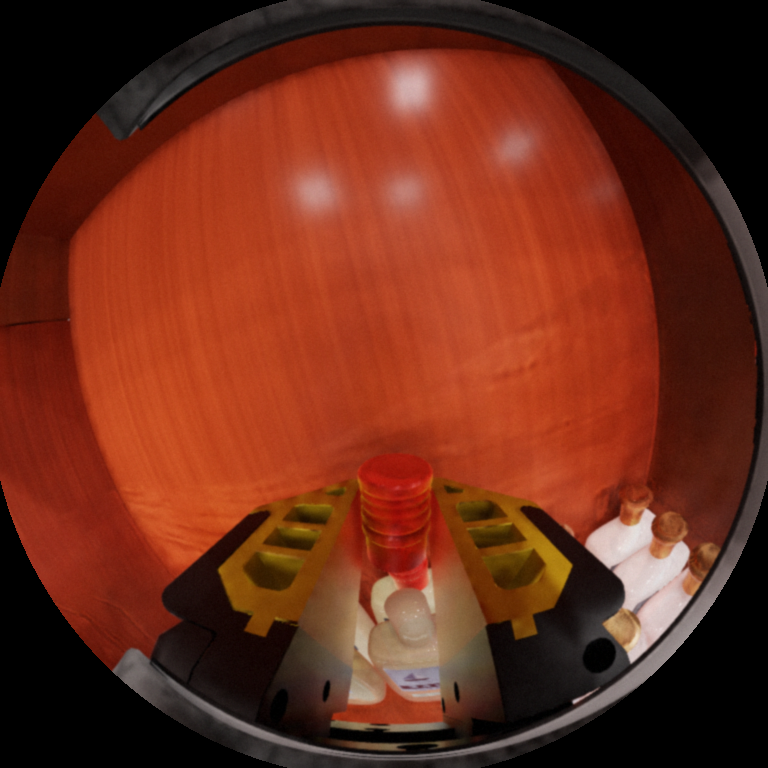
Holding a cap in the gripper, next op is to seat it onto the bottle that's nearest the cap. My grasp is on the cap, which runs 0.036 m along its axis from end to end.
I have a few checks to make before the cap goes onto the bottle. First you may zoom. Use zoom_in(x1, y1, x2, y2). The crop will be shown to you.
zoom_in(280, 400, 550, 670)
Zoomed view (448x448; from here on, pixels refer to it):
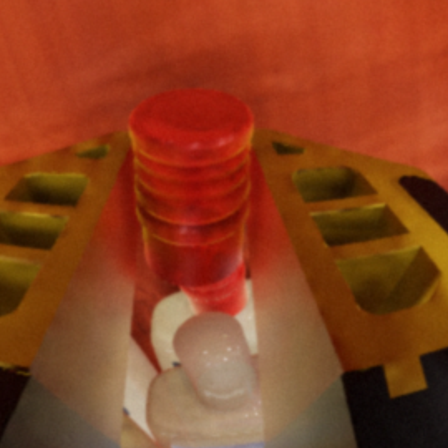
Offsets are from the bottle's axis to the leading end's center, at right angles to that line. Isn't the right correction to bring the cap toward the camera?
Yes
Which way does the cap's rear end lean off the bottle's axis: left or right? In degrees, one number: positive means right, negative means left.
+12
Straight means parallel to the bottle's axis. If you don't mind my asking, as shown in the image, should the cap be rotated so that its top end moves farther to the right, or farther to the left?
Its top end should move 12° farther to the left.
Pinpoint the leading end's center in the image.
[193, 254]
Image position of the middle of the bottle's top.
[207, 338]
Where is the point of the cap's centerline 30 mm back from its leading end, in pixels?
[191, 142]
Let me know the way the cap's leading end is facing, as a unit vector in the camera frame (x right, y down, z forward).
[0.04, 0.98, 0.18]
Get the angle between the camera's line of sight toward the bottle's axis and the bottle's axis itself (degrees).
34°
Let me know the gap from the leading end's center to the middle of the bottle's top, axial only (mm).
31.9 mm
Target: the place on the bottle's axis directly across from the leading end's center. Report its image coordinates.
[178, 264]
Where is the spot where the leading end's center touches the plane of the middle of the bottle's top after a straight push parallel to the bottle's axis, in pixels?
[220, 328]
